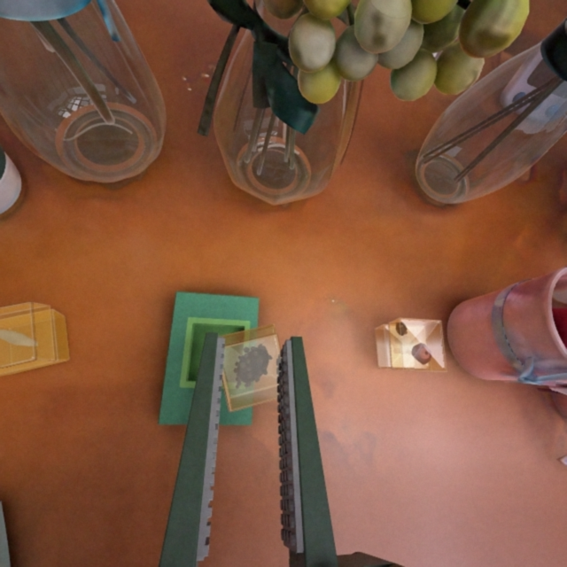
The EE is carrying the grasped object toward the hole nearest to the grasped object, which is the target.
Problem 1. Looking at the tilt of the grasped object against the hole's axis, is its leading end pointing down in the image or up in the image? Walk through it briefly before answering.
Leading end at x=251, y=360
10 mm back along its center line: x=252, y=368
If it were straight, that would be at x=253, y=360
The difference has a component of 7.8 px down in the image
At about 2.26 px/mm, that's 7.8 / 2.26 = 3.5 mm
Its tail end leans asin(3.5 / 10) = 20° that way, so its leading end points up in the image
Answer: up

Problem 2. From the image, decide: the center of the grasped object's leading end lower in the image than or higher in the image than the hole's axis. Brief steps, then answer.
Leading end at x=251, y=360, hole at x=216, y=352
Gap along the axis ≈ 28.3 mm
Pushed straight in, it lands at x=247, y=361
Its miss has a component of 8.8 px down in the image
Scale that way ≈ 1.78 px/mm
Offset = 8.8 / 1.78 = 4.9 mm
Answer: lower

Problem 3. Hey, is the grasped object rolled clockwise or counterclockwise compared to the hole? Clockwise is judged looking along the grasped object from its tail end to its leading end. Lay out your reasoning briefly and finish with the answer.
Across its leading end, its midline runs from x=221, y=368 to x=280, y=353
Matched to the hole, that would run from x=221, y=359 to x=281, y=361
So it's rolled about 17° counterclockwise
Answer: counterclockwise

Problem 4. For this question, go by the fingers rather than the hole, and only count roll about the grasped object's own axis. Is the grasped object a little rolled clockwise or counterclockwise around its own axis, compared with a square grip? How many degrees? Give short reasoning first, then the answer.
Across its leading end, its midline runs from x=221, y=368 to x=280, y=353
Square in the fingers, that would run from x=221, y=359 to x=281, y=361
So it's rolled about 16° counterclockwise
Answer: 16° counterclockwise

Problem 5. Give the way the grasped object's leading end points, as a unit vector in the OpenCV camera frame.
[-0.16, -0.08, 0.98]
